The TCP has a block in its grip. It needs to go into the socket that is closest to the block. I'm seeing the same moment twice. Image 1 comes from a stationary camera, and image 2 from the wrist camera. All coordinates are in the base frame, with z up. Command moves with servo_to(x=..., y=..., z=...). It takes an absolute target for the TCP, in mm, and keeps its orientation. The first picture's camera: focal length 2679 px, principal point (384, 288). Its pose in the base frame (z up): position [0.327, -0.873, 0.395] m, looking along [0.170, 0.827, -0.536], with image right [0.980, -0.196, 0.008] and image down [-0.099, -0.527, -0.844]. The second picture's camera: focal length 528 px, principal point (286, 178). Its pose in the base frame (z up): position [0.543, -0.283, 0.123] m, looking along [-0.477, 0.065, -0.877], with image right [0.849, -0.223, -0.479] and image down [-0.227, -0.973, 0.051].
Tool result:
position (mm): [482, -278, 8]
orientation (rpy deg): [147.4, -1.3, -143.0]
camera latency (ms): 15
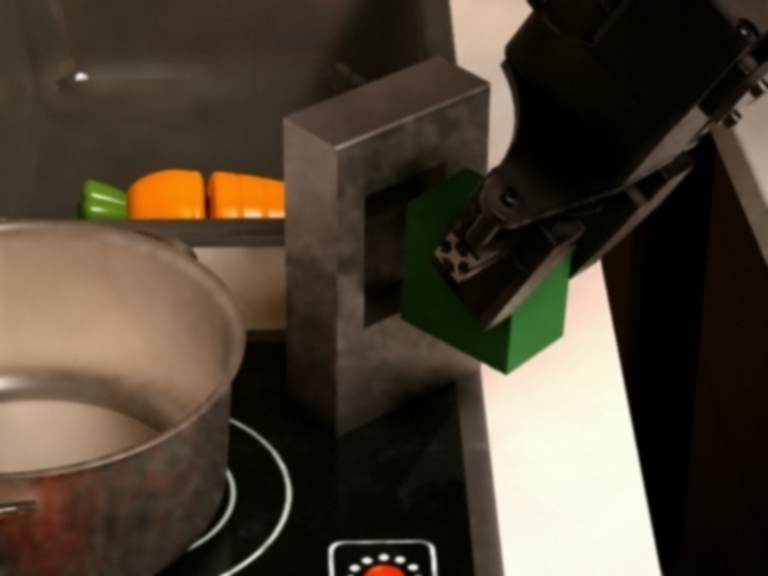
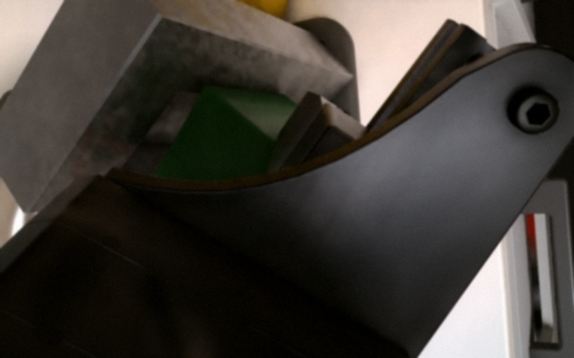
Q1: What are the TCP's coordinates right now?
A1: [482, -278, 8]
